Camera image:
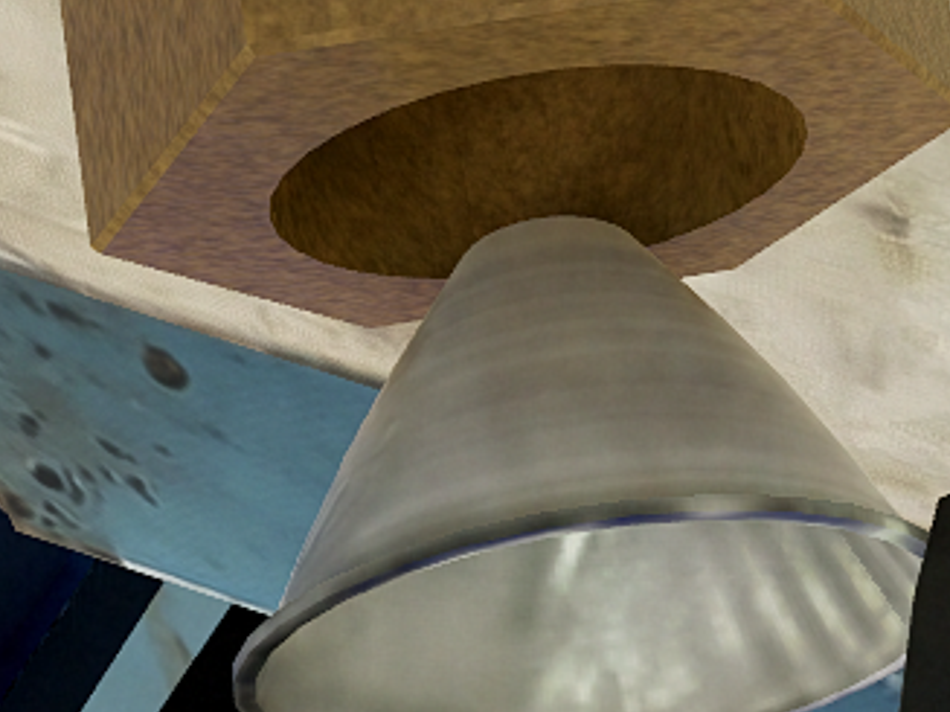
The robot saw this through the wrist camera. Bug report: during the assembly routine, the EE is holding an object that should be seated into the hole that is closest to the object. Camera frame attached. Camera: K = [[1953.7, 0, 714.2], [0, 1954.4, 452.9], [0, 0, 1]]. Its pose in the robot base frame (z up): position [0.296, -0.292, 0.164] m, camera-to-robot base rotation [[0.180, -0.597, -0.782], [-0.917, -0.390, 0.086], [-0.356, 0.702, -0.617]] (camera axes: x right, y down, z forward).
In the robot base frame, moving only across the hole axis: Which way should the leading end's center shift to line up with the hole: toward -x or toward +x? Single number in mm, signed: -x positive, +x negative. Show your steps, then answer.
Move to the right ≈ 0.5 mm, along [0.23, -0.83, -0.51]
Move further from the camera ≈ -10.8 mm, along [-0.90, 0.02, -0.44]
x: 0.5 × 0.23 + -10.8 × -0.9 = 9.8 mm
=> -9.8

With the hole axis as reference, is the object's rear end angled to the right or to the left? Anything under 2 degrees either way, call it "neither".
neither

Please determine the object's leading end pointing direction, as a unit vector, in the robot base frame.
[0.19, 0.53, -0.83]

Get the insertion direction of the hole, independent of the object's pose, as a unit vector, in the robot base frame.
[0.37, 0.56, -0.74]

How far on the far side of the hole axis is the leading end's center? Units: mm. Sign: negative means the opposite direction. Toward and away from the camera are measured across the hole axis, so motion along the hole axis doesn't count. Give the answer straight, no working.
10.8

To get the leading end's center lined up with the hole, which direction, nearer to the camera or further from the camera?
Nearer

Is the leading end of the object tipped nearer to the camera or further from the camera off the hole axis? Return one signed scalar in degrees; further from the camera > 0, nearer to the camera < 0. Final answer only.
12

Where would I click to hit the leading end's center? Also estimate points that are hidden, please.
(549,265)

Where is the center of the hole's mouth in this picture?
(542,184)

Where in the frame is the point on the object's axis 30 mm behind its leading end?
(604,646)

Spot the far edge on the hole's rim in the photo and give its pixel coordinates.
(557,268)

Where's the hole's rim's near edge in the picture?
(523,73)

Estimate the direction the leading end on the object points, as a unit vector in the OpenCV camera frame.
[-0.16, -0.90, 0.41]

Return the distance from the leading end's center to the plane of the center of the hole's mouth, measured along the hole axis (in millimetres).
2.3 mm

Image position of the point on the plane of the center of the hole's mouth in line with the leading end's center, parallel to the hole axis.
(544,237)

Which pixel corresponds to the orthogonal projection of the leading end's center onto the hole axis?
(548,214)
